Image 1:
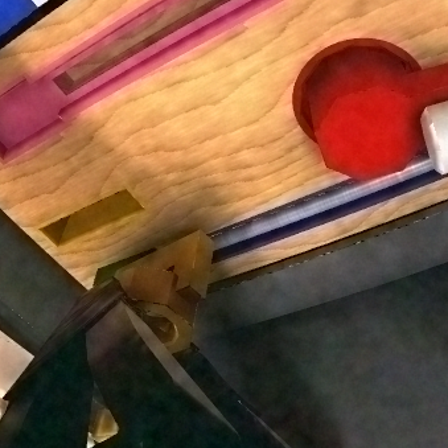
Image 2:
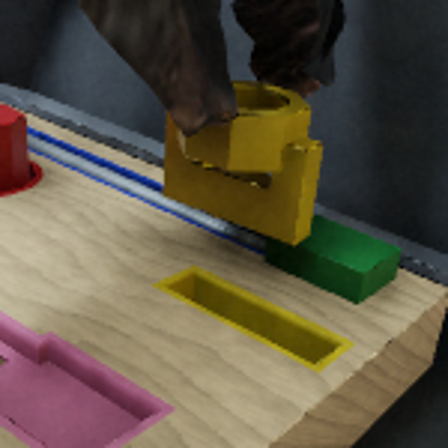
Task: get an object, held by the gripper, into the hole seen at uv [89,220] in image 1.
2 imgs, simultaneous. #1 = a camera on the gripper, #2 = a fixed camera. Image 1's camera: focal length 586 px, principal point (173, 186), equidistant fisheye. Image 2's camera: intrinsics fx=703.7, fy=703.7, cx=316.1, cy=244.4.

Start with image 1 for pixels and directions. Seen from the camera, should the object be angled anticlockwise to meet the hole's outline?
No
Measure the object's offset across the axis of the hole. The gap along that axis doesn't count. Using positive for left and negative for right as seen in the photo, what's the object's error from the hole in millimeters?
-25.8 mm
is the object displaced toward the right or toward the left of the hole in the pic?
toward the right
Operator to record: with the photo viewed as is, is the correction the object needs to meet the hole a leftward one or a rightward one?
Leftward
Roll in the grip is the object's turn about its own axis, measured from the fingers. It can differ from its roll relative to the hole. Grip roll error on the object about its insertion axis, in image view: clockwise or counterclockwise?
counterclockwise
